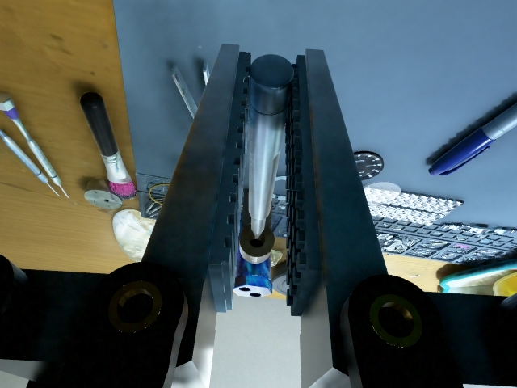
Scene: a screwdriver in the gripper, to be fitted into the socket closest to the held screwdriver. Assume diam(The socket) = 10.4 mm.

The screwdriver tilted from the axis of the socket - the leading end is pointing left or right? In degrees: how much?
Right, 1°
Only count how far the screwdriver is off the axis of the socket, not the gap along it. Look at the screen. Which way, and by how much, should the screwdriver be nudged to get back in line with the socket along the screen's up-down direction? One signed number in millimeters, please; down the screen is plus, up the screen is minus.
+2 mm
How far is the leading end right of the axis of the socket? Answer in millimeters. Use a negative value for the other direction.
0
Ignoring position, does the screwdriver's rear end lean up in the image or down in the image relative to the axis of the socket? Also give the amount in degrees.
Up, 4°
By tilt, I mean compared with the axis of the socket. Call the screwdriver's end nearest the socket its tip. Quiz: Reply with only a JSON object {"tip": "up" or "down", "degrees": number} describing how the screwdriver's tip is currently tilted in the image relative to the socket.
{"tip": "down", "degrees": 4}
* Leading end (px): x=256, y=236
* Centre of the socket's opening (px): x=257, y=239
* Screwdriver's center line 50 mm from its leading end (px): x=259, y=207
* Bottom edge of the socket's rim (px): x=257, y=247
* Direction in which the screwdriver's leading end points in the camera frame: [-0.03, 0.40, 0.91]
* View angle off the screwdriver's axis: 17°
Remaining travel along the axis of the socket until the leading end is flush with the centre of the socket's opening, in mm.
Can't tell exactly from nearly end-on: probably 0 to 14 mm. A look from the side would settle it.
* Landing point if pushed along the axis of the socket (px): x=256, y=236
